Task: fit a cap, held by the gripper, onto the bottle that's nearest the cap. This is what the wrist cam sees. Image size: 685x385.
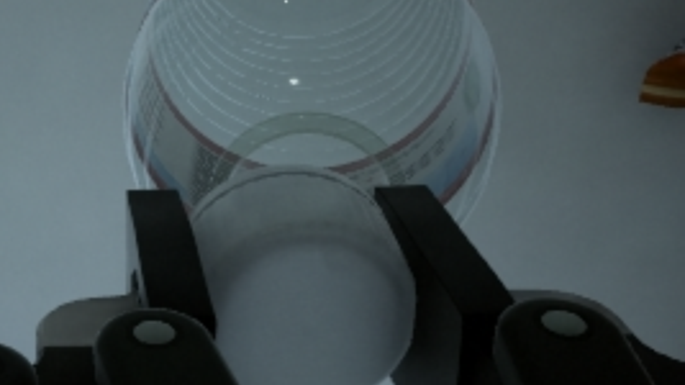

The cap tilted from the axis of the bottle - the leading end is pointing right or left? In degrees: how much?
10° left

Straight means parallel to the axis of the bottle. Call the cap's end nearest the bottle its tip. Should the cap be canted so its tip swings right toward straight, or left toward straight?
Right

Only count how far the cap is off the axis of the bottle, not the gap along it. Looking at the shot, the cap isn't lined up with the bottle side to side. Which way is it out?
Left

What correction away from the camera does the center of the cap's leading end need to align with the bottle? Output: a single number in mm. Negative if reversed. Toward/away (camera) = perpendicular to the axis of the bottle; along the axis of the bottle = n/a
4.8

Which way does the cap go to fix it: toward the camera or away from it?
Away from the camera, 4.8 mm.

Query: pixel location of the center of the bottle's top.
[307, 206]

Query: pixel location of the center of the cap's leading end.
[281, 262]

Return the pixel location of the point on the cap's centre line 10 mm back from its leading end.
[295, 302]

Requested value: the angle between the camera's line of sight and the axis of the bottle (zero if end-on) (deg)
27

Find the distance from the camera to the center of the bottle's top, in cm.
19.2 cm

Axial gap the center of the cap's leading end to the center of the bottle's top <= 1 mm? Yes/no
No

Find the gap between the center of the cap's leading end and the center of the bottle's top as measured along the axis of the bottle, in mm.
25.0

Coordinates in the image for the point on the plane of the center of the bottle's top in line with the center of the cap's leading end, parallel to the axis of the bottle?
[283, 178]
